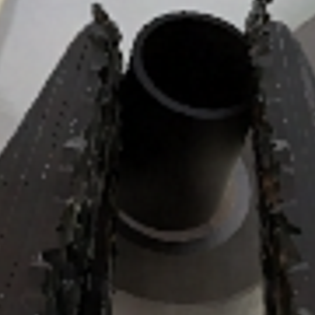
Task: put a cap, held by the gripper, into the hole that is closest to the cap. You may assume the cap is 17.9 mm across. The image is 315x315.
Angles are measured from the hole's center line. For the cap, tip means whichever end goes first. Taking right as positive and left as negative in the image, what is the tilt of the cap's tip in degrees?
-2°
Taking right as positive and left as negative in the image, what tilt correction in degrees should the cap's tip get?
2°
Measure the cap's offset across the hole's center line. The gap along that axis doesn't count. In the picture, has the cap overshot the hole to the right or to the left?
It has overshot to the left.
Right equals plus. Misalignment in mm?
-0.8 mm
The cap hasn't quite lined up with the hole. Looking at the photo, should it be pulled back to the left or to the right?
It should be pulled back to the right.
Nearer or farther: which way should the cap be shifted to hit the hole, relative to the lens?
Farther
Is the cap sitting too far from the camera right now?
No
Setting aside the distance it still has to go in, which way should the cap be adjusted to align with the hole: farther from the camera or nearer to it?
Farther
